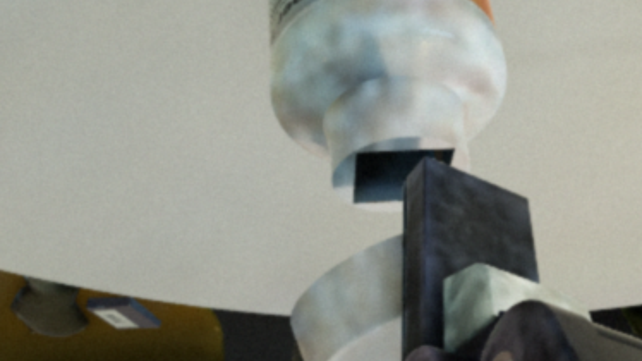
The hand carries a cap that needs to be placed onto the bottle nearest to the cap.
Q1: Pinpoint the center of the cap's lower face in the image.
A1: (393, 286)

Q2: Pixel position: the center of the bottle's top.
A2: (401, 177)

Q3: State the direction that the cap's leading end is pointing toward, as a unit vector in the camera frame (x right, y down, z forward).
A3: [-0.40, -0.81, 0.44]

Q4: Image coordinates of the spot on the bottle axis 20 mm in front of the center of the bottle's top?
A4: (412, 258)

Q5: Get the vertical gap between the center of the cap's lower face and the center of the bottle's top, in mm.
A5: 32.7 mm

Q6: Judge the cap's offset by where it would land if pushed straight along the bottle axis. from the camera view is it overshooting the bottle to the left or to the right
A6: to the left

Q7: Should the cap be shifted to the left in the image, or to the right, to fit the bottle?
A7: It should be shifted to the right.

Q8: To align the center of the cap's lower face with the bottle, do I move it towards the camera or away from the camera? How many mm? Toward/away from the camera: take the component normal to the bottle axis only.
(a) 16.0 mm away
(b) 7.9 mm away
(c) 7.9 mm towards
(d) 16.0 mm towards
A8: a

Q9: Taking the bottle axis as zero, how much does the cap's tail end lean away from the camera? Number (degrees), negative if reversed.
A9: 1

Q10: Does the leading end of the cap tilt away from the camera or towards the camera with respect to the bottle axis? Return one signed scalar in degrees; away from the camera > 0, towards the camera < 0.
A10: -1
